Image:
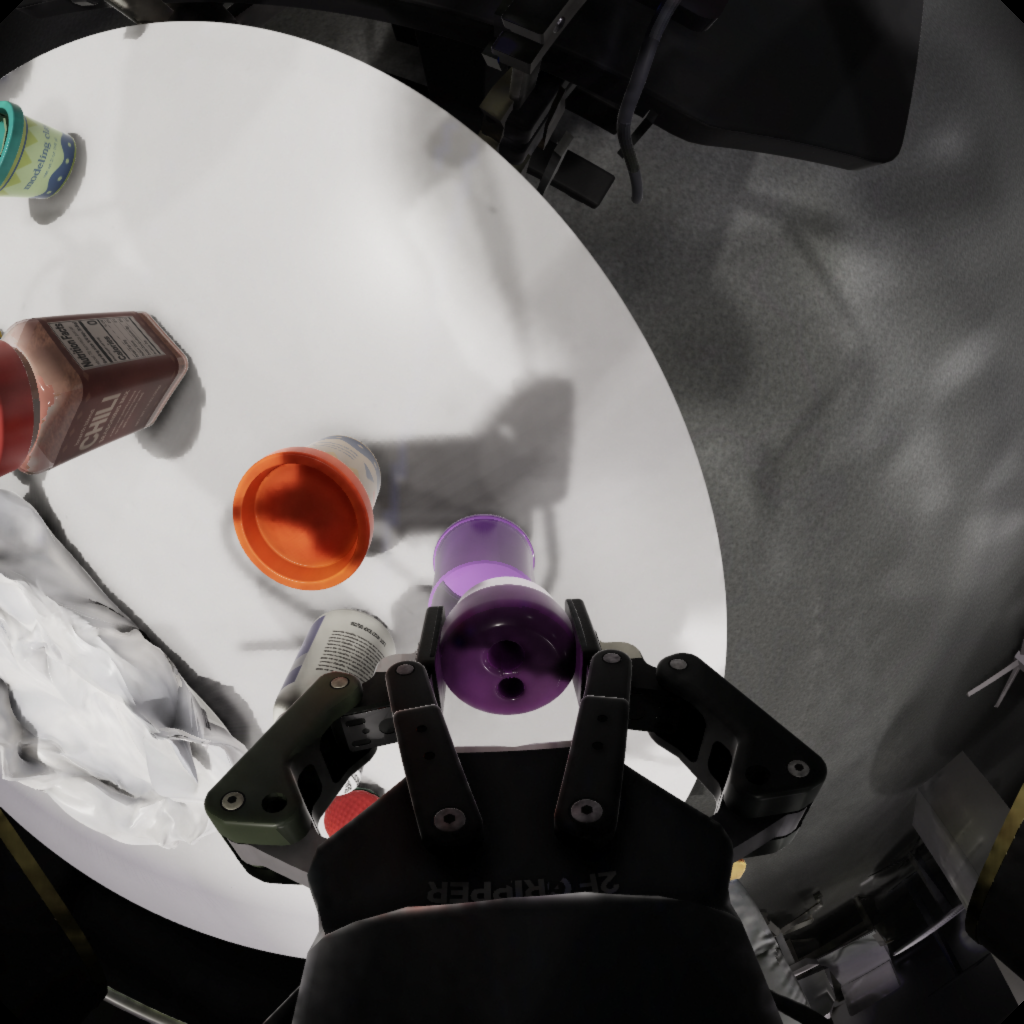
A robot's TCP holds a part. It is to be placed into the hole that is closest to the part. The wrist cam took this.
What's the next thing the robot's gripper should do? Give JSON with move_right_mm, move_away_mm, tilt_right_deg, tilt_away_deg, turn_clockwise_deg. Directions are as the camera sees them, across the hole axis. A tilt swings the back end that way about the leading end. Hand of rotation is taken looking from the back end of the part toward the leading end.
{"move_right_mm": -7.7, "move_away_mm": -0.4, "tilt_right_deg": 1, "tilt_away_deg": 4, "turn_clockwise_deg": 0}
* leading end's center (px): (506, 625)
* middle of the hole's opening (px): (484, 610)
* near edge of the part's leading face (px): (504, 576)
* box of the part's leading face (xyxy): [451, 576, 560, 669]
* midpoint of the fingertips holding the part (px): (505, 622)
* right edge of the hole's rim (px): (538, 607)
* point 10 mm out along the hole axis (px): (485, 625)
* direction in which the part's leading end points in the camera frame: [-0.04, -0.30, 0.95]
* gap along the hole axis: 10 mm
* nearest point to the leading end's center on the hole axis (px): (485, 625)
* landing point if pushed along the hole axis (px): (505, 610)
